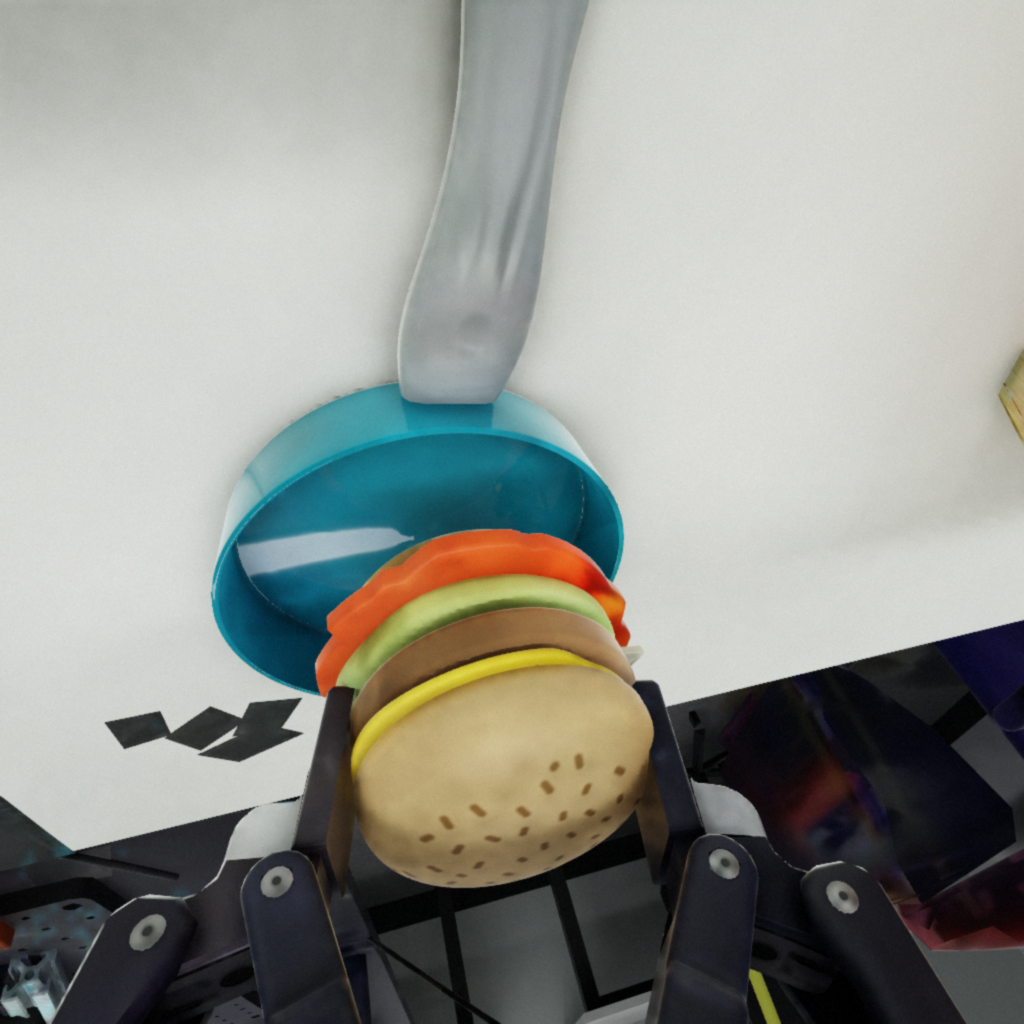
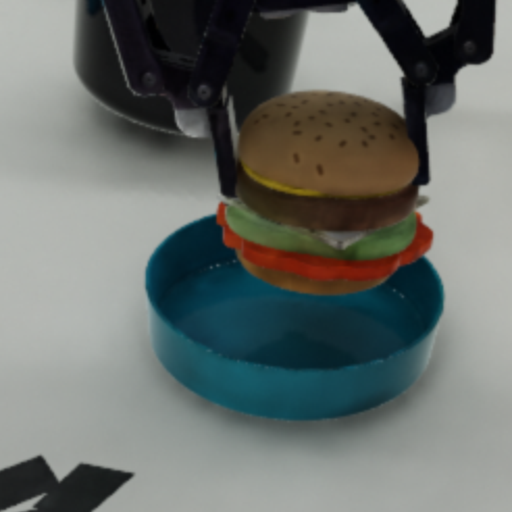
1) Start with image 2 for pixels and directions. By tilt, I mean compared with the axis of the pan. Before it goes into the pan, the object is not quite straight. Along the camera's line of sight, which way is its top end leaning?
Away from the camera

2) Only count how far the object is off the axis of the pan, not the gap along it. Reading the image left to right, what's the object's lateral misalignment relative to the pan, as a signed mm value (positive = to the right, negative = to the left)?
+6.0 mm

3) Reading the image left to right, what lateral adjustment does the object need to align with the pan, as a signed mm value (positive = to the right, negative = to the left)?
-6.0 mm

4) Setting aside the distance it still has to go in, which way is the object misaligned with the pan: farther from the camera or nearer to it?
Farther

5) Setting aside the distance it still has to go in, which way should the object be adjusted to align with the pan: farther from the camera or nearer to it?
Nearer

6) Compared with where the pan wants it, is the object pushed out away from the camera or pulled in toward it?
Pushed out
